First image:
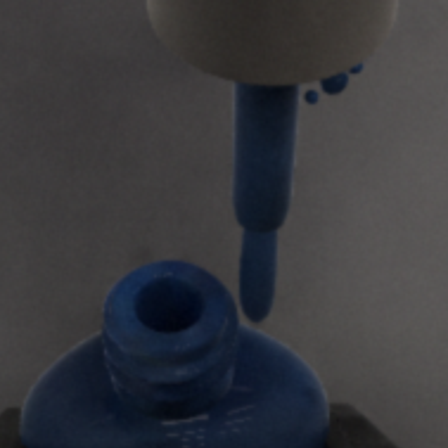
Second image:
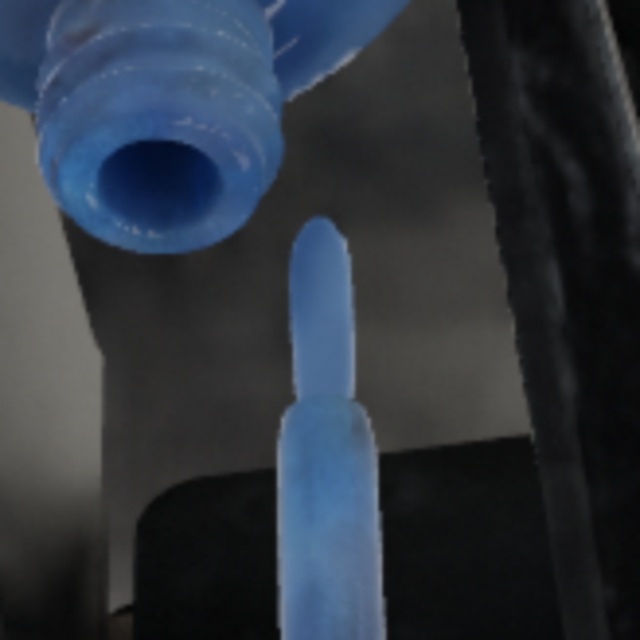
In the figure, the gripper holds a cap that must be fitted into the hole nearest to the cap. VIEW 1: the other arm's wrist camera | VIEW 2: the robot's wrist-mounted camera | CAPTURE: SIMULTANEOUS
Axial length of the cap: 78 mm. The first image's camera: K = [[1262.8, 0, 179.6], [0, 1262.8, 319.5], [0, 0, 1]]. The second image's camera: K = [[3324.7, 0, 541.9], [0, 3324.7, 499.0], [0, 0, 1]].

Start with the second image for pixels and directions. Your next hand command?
Shift the cap 8 mm left and 2 mm toward the camera. Then slide it straight in.
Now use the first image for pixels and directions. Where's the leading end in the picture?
[256, 317]
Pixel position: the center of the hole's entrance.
[168, 303]
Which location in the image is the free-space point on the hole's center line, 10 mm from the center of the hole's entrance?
[166, 232]
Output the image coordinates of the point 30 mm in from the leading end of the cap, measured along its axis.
[268, 53]
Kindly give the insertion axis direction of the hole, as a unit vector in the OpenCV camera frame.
[0.01, 0.59, 0.81]
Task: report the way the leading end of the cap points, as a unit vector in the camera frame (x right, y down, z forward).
[0.02, 0.61, 0.79]
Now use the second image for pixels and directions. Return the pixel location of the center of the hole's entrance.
[159, 185]
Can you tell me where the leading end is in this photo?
[318, 226]
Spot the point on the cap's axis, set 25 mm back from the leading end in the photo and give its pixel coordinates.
[331, 605]
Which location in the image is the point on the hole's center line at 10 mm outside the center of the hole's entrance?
[160, 330]
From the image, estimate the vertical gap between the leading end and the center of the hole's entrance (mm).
2 mm
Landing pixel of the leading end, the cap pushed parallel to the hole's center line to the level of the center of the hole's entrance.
[317, 203]
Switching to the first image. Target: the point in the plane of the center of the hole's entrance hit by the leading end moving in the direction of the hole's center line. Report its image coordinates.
[255, 328]
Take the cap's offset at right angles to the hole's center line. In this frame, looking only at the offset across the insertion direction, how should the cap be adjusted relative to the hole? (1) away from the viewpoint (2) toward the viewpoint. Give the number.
1
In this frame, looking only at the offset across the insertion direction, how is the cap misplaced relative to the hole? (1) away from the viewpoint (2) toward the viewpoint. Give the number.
2
